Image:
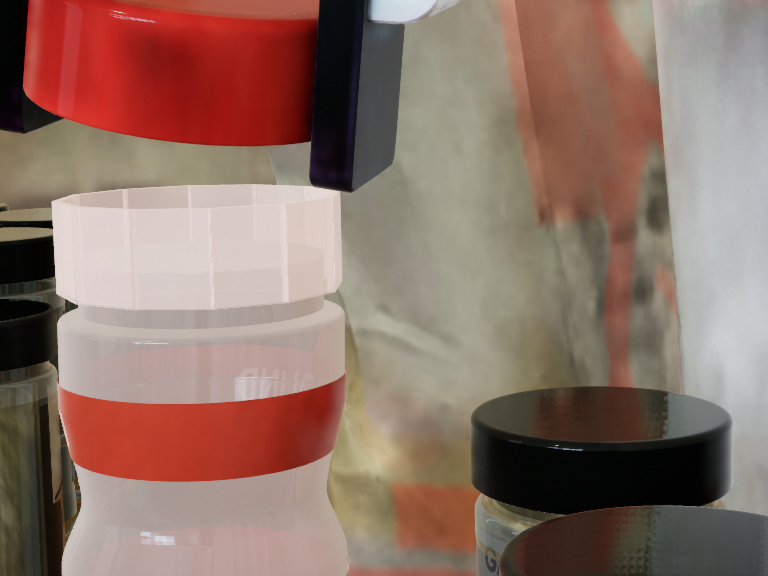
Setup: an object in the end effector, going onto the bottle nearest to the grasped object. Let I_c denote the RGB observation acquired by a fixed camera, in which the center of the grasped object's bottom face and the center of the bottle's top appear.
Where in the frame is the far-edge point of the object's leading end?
[194, 63]
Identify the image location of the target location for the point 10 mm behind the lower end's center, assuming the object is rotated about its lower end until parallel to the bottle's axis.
[189, 39]
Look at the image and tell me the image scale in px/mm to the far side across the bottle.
0.5
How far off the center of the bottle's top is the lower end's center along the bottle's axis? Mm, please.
16 mm
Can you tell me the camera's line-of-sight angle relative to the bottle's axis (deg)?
85°
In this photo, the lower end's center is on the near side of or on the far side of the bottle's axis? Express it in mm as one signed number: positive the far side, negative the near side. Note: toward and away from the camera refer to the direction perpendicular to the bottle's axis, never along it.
-2
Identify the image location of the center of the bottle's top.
[198, 196]
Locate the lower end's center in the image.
[191, 100]
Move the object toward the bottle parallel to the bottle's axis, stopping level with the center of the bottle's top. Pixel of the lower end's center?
[195, 197]
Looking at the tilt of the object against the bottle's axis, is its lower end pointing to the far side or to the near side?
Far side
